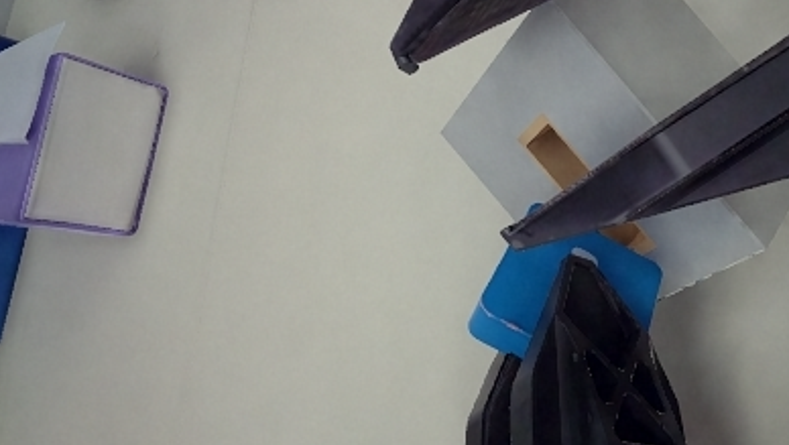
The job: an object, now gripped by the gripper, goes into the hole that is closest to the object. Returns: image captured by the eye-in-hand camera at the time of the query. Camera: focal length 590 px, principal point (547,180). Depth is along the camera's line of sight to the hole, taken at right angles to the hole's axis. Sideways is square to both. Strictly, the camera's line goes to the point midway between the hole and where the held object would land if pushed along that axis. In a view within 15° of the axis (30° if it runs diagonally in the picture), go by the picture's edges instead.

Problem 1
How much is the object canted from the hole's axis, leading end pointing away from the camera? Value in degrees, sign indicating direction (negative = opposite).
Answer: 5
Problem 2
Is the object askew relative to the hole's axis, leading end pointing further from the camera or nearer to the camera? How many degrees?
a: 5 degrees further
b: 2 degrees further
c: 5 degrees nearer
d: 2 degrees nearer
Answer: a
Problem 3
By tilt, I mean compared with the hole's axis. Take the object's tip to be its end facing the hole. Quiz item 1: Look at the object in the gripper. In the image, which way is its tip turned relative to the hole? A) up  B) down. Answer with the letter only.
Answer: A
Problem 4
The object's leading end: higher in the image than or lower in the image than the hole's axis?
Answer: lower
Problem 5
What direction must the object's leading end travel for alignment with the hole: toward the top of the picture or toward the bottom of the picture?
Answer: up
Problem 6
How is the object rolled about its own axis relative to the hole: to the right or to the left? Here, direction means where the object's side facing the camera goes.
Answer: left
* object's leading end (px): (591,244)
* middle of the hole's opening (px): (584,191)
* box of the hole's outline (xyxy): [525, 122, 647, 255]
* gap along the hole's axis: 3.9 mm
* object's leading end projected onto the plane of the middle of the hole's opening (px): (600,235)
